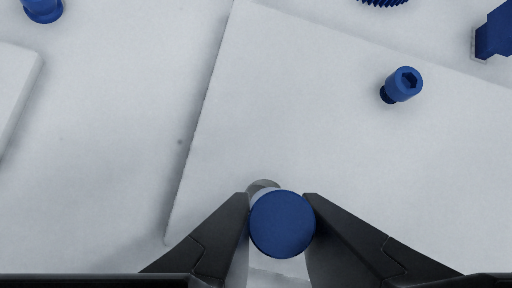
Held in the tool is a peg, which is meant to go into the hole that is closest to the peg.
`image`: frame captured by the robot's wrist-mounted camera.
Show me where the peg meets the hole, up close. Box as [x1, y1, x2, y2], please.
[220, 120, 380, 280]
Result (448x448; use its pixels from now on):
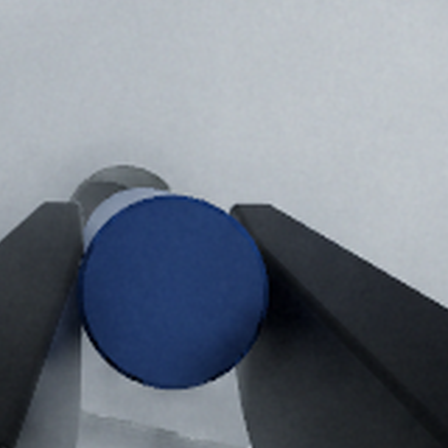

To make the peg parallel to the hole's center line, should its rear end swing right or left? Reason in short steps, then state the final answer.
Leading end at (142, 250)
30 mm back along its center line: (157, 269)
If it were straight, that would be at (214, 225)
The difference has a component of 55.6 px left
At about 9.44 px/mm, that's 55.6 / 9.44 = 5.9 mm
Its rear end leans asin(5.9 / 30) = 11° that way, so its leading end points right
So: Right

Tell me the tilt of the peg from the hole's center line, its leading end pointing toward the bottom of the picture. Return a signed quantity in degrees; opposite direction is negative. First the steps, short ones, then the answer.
Leading end at (142, 250)
30 mm back along its center line: (157, 269)
If it were straight, that would be at (214, 225)
The difference has a component of 44.6 px toward the bottom of the picture
At about 9.91 px/mm, that's 44.6 / 9.91 = 4.5 mm
Its rear end leans asin(4.5 / 30) = 9° that way, so its leading end points toward the top of the picture
So: -9

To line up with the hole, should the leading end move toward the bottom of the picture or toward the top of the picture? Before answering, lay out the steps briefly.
Leading end at (142, 250), hole at (125, 228)
Gap along the axis ≈ 4.1 mm
Pushed straight in, it lands at (134, 252)
Its miss has a component of 24.2 px toward the bottom of the picture
Scale that way ≈ 7.58 px/mm
Offset = 24.2 / 7.58 = 3.2 mm
So: Up

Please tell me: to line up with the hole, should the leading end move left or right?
Left
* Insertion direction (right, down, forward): [-0.21, 0.25, 0.95]
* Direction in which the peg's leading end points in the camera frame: [-0.01, 0.10, 0.99]
